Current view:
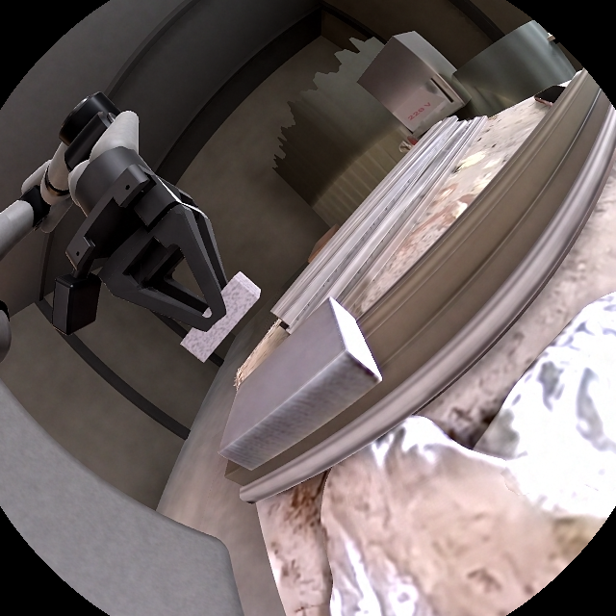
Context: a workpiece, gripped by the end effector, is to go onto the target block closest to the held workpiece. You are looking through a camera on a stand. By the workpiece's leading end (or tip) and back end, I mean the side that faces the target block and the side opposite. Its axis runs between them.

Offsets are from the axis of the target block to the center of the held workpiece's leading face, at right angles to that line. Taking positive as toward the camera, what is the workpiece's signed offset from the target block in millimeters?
-30.9 mm

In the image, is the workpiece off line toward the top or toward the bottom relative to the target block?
Toward the top

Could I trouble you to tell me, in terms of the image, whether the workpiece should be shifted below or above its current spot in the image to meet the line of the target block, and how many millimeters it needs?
Below, 8.4 mm

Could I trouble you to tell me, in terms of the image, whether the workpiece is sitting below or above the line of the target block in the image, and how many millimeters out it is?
Above, 8.4 mm
